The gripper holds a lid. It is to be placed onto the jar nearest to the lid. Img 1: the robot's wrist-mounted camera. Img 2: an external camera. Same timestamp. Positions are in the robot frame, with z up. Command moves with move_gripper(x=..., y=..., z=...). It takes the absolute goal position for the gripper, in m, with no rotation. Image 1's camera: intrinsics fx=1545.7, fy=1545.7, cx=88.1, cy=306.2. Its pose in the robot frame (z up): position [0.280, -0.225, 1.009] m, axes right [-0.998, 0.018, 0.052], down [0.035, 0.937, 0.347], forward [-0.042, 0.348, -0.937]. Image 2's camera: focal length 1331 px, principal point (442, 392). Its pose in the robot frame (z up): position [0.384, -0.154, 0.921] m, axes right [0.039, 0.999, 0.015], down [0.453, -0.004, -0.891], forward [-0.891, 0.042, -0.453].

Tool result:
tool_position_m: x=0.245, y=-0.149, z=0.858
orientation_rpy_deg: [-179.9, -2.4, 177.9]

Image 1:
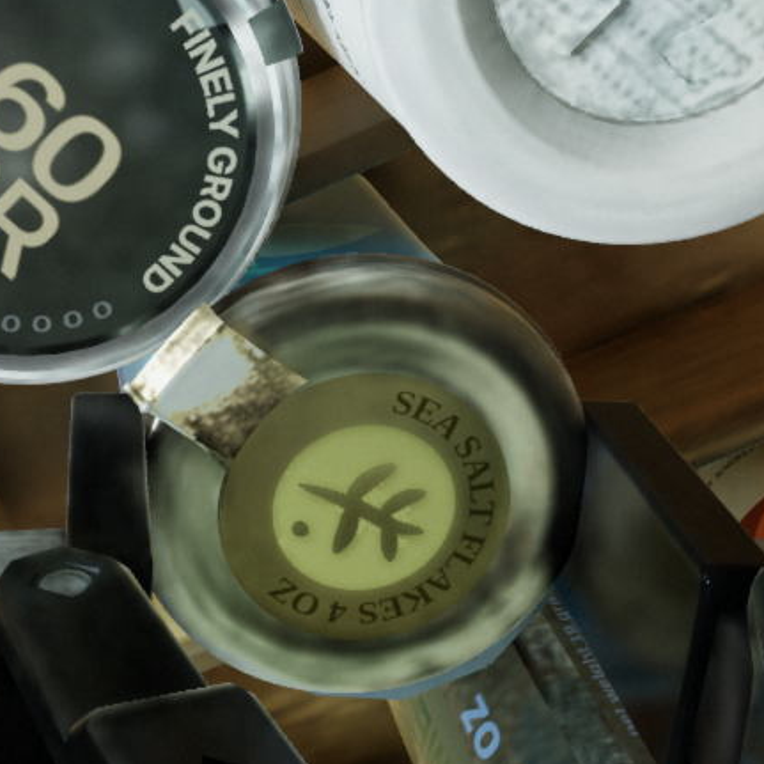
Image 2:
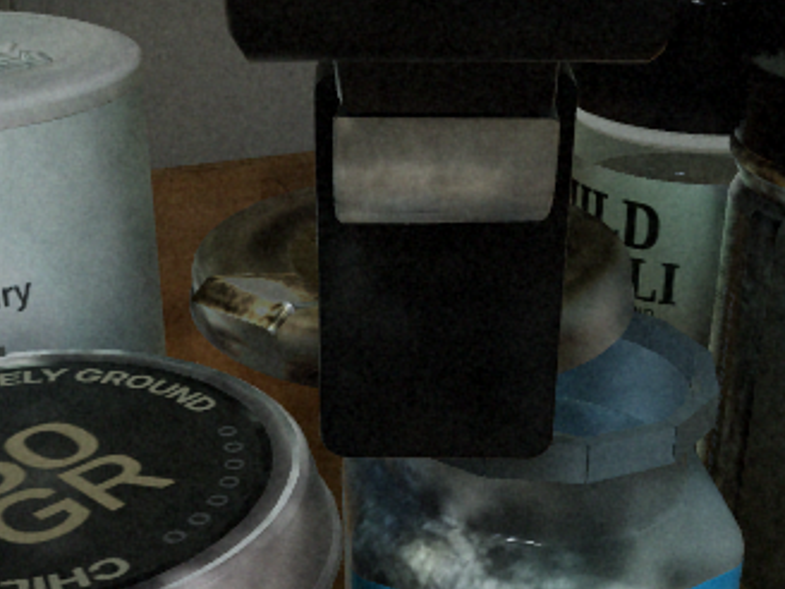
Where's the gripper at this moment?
x=0.245, y=-0.149, z=0.858
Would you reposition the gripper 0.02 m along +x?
move_gripper(x=0.265, y=-0.149, z=0.858)
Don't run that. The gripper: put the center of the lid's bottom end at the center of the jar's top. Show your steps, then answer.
Now at x=0.245, y=-0.149, z=0.858
Move by x=-0.008, y=0.016, z=-0.012
x: 0.245 - 0.008 = 0.237
y: -0.149 + 0.016 = -0.133
z: 0.858 - 0.012 = 0.846
Answer: move_gripper(x=0.237, y=-0.133, z=0.846)
